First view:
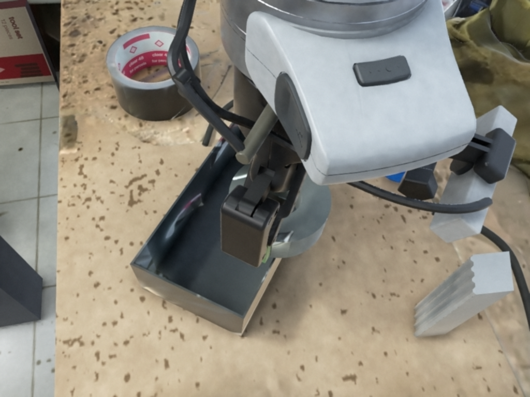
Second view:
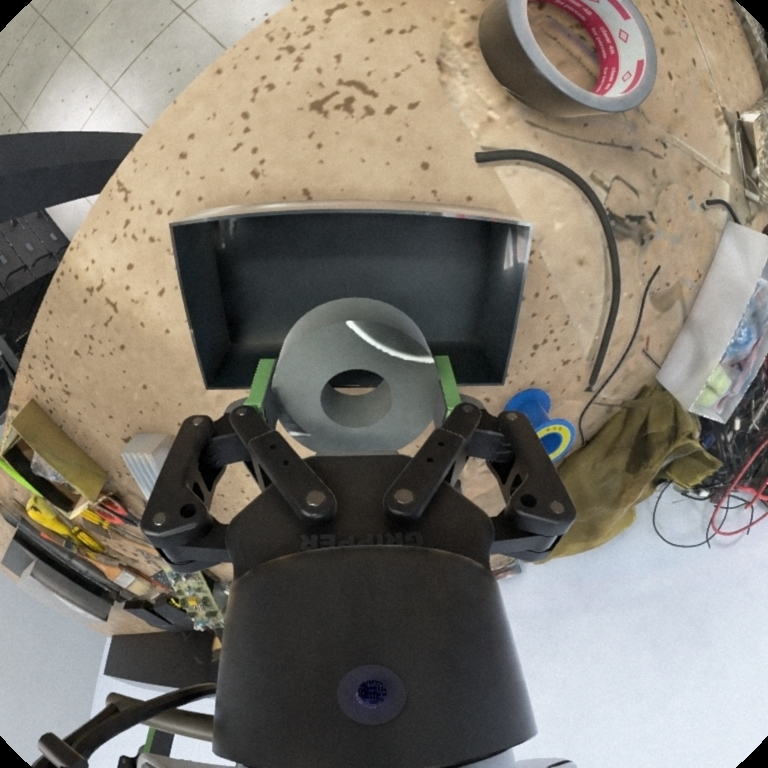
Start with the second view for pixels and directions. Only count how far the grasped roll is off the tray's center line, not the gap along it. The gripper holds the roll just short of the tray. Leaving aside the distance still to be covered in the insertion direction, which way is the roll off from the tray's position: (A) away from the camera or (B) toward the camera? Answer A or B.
A
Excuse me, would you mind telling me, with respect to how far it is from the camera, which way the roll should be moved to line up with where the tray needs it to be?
Nearer the camera
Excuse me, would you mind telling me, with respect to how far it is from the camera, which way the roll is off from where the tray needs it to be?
Too far from the camera
